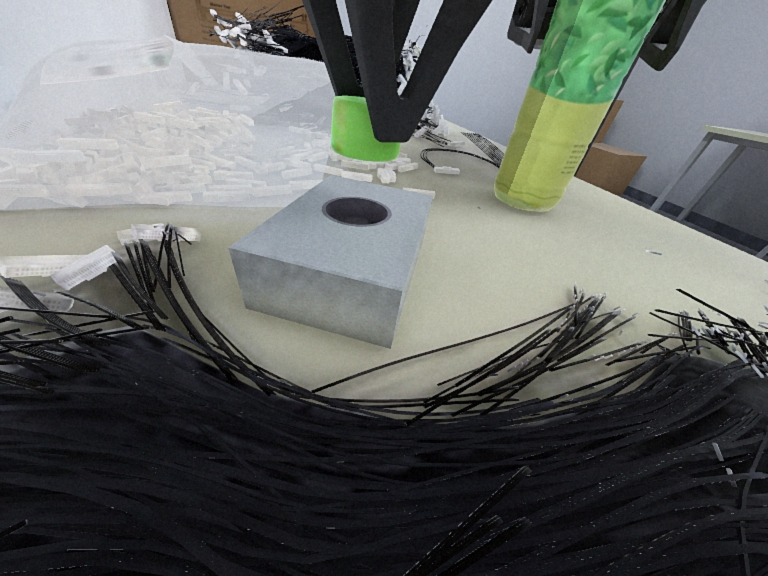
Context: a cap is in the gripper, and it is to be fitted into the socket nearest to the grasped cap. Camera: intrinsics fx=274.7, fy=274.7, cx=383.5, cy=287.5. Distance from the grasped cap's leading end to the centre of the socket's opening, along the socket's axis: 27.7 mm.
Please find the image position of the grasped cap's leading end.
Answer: (365, 151)
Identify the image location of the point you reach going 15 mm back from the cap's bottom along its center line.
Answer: (368, 112)
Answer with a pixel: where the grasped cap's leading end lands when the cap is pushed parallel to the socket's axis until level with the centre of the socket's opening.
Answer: (361, 210)
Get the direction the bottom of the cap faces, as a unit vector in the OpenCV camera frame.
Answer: [-0.13, 0.77, 0.62]
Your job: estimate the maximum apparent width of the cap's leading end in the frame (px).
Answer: 68 px
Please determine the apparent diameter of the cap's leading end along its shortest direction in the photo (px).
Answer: 16 px
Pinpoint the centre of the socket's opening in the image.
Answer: (357, 210)
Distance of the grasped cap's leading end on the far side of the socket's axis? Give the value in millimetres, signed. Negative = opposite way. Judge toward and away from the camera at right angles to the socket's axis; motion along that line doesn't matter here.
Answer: +0.2
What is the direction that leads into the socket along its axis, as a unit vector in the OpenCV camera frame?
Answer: [-0.11, 0.77, 0.63]
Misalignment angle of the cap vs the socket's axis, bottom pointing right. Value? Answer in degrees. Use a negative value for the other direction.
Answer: -1
